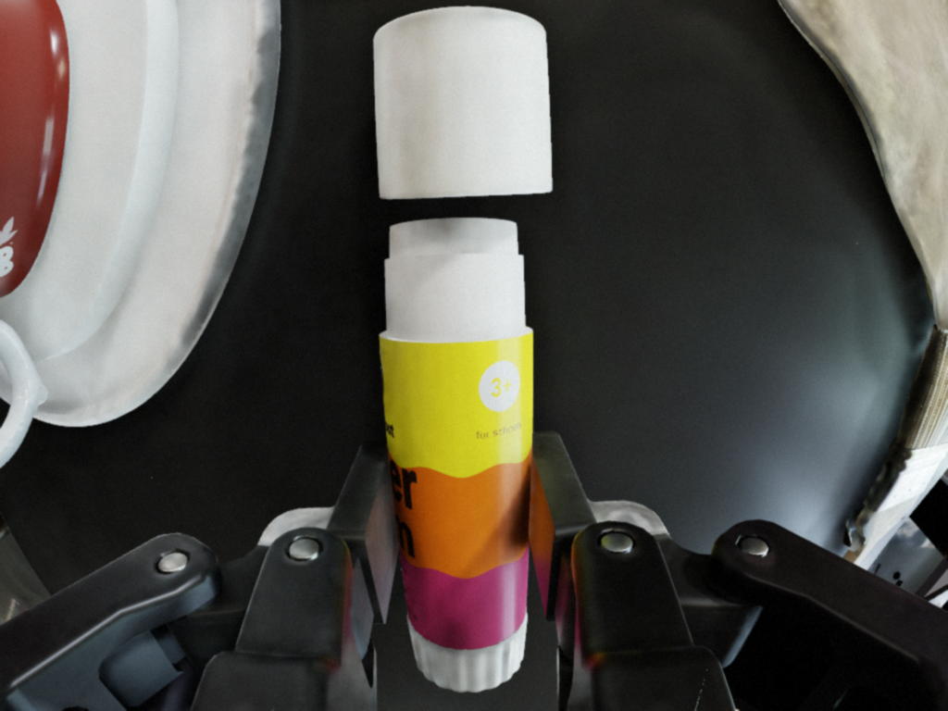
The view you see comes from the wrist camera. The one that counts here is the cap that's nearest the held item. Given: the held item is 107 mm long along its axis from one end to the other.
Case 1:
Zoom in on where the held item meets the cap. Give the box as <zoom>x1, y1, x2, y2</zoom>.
<zoom>220, 120, 780, 680</zoom>
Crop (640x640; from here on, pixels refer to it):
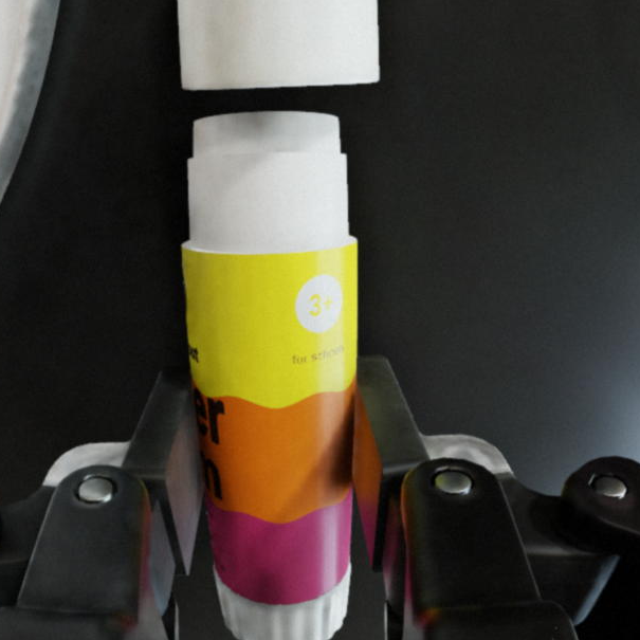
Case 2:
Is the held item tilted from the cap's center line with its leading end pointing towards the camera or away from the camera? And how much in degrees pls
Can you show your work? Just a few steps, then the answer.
Leading end at (265, 117)
50 mm back along its center line: (274, 401)
If it were straight, that would be at (279, 371)
The difference has a component of 34.9 px towards the camera
At about 3.1 px/mm, that's 34.9 / 3.1 = 11.3 mm
Its back end leans asin(11.3 / 50) = 13° that way, so its leading end points away from the camera
Answer: Away, 13°
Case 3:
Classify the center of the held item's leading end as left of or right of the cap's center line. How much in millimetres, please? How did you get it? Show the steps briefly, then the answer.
Leading end at (265, 117), cap at (280, 82)
Gap along the axis ≈ 6.0 mm
Pushed straight in, it lands at (264, 81)
Its miss has a component of 16.2 px left
Scale that way ≈ 6.3 px/mm
Offset = 16.2 / 6.3 = 2.6 mm
Answer: Left, 2.6 mm
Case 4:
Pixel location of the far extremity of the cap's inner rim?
(279, 79)
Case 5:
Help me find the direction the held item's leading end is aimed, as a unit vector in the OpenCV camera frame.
[-0.02, -0.98, -0.19]
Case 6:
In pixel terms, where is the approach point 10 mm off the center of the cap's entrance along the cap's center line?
(283, 144)
